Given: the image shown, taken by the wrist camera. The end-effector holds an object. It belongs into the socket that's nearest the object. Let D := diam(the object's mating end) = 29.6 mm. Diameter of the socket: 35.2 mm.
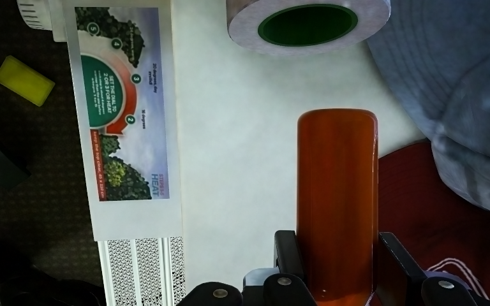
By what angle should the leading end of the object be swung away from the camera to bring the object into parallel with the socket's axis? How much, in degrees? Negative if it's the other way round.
7
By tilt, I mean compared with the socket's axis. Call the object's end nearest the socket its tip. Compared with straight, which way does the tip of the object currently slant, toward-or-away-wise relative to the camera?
Toward the camera
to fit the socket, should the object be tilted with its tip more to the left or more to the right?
left
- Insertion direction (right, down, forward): [-0.05, -0.99, 0.13]
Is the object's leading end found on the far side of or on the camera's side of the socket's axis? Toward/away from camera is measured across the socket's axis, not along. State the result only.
Camera's side
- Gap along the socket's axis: 35.7 mm
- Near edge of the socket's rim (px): (304, 7)
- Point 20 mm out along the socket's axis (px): (310, 76)
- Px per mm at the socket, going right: 2.6
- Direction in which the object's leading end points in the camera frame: [0.01, -1.00, 0.00]
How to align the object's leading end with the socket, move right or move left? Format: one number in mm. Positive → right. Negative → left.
-8.8
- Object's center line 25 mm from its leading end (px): (336, 178)
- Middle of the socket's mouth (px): (307, 27)
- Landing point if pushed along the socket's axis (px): (329, 20)
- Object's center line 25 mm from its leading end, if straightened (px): (342, 178)
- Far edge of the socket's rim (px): (309, 44)
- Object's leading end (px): (336, 111)
